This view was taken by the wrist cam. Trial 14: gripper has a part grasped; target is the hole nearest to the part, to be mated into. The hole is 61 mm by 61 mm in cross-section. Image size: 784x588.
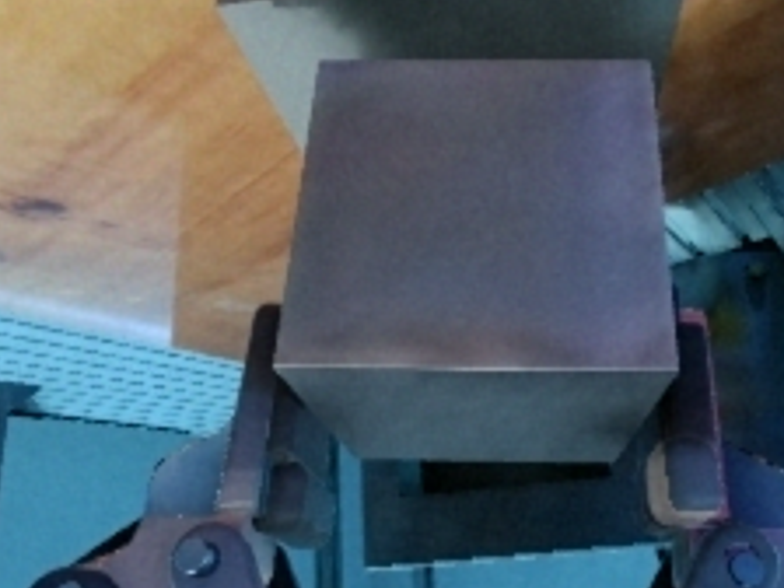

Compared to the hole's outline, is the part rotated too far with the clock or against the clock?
with
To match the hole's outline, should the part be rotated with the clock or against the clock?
against
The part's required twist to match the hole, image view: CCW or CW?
CCW
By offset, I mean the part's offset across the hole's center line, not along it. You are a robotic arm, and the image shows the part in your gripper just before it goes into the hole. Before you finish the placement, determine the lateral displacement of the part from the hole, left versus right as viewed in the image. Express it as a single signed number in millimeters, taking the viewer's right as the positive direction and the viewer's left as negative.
+2 mm
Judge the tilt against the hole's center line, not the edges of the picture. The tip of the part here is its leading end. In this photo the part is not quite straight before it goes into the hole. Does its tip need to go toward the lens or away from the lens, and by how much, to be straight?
Away from the lens, 3°
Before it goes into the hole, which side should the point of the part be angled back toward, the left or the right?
It should be angled back toward the right.
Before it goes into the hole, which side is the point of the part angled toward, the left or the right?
It's angled toward the left.
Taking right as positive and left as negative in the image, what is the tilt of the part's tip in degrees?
-6°
